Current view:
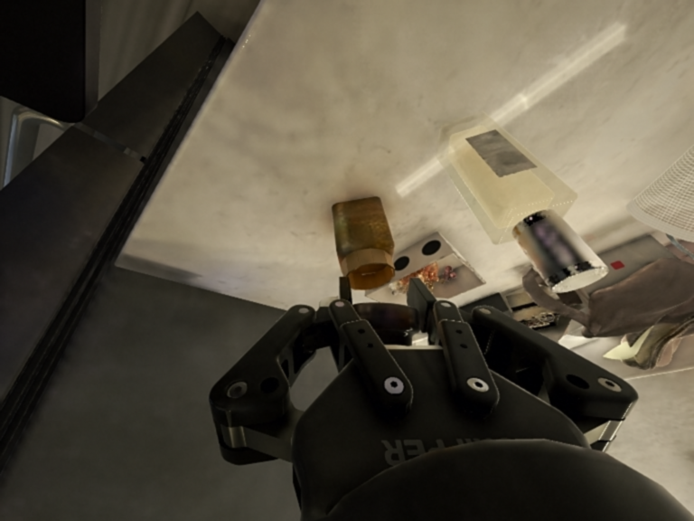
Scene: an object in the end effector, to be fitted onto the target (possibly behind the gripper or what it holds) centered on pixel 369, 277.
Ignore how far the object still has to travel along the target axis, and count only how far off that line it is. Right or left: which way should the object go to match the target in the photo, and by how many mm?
Left, 3.4 mm
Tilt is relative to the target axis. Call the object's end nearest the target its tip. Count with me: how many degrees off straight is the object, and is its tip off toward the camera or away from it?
12 degrees, toward the camera.
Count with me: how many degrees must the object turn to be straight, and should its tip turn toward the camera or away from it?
12 degrees, away from the camera.
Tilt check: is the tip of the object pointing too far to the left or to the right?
right
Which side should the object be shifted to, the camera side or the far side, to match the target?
The far side, 5.0 mm.
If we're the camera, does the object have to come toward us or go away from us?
away from us
